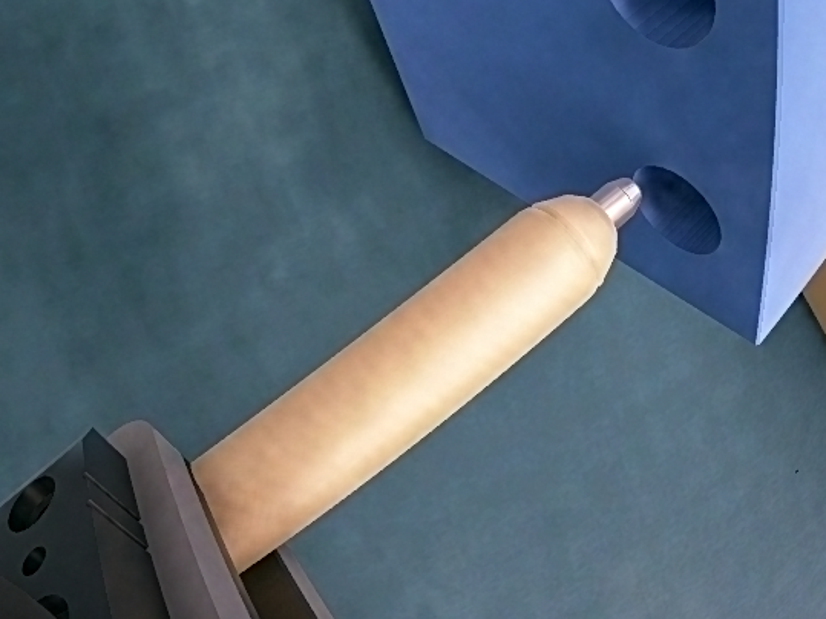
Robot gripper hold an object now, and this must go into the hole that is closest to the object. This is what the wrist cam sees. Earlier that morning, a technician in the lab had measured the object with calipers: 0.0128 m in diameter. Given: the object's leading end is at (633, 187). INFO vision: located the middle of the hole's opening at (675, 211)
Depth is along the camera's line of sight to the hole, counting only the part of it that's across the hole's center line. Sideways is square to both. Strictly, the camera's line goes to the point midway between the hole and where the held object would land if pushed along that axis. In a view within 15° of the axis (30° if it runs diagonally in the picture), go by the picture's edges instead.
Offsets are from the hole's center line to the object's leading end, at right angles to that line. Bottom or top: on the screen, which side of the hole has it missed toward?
top
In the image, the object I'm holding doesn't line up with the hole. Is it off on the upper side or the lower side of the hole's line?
upper
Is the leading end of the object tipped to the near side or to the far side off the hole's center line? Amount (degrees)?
3° to the near side
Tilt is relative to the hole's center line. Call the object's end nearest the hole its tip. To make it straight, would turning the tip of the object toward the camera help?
No
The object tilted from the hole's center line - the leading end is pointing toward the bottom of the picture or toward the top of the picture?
down
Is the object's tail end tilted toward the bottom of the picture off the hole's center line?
no
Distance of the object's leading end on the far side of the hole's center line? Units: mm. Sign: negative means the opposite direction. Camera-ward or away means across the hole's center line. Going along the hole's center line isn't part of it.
-7.9
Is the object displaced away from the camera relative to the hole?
No
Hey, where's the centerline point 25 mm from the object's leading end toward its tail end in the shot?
(475, 320)
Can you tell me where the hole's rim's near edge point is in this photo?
(698, 191)
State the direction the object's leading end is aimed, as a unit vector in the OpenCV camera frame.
[0.76, -0.57, 0.30]
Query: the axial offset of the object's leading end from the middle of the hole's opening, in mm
6.5
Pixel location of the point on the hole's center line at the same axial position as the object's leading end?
(645, 242)
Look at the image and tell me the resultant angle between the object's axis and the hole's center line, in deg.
4
